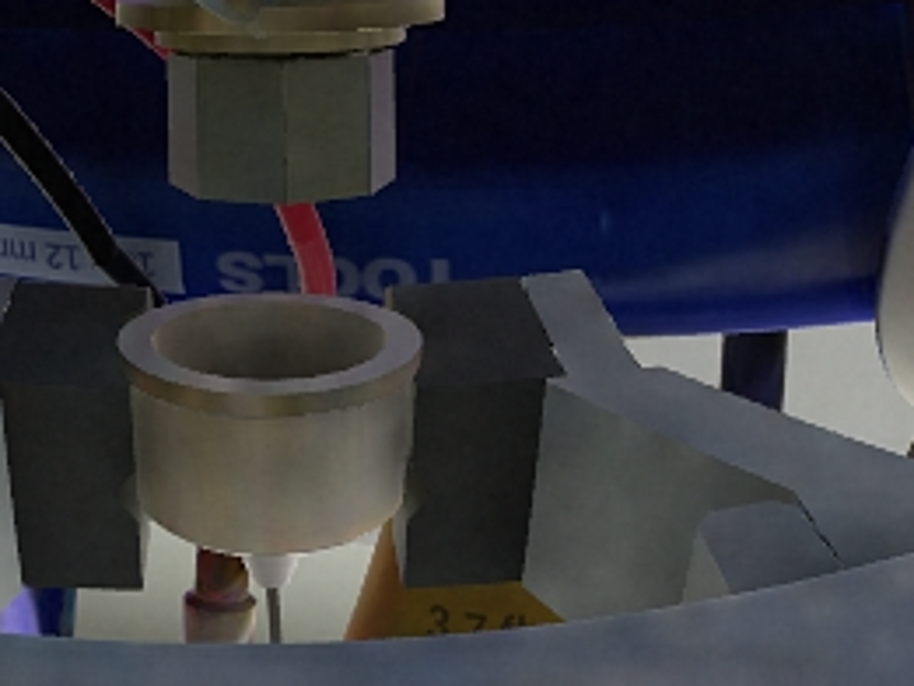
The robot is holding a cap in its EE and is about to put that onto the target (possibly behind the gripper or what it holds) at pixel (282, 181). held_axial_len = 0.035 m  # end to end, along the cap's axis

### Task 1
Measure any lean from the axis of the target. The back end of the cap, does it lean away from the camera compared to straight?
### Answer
Yes
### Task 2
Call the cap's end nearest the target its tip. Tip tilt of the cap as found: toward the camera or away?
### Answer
As found, the tip is tilted 2° toward the camera.
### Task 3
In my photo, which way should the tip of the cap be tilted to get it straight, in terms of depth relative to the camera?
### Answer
Away from the camera
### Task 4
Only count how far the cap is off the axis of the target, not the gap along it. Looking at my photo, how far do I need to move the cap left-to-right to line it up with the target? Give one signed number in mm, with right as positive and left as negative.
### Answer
+1.0 mm
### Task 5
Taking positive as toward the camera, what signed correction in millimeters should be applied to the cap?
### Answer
+3.0 mm
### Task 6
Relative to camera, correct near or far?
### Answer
Near
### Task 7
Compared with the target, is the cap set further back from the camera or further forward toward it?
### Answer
Further back
